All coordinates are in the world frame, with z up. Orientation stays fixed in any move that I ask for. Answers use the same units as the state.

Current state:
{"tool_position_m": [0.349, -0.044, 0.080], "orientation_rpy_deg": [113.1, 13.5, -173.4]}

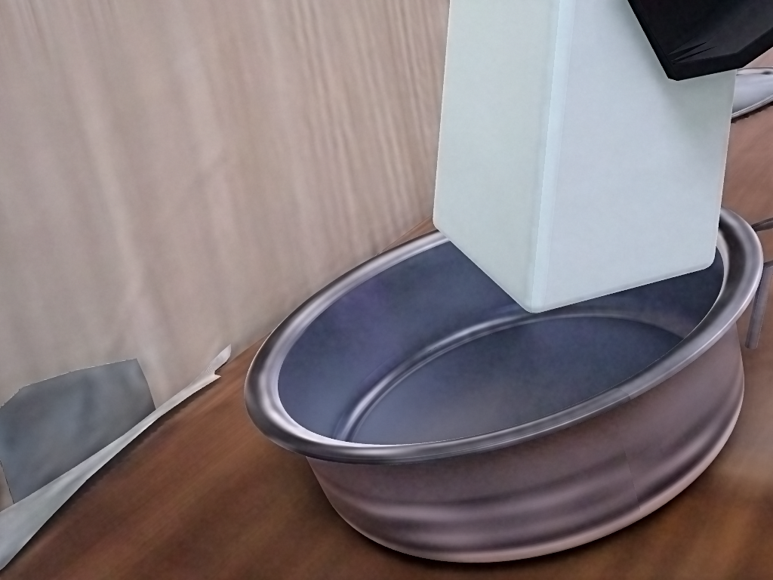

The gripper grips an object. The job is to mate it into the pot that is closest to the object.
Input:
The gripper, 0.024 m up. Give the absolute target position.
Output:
[0.349, -0.044, 0.104]
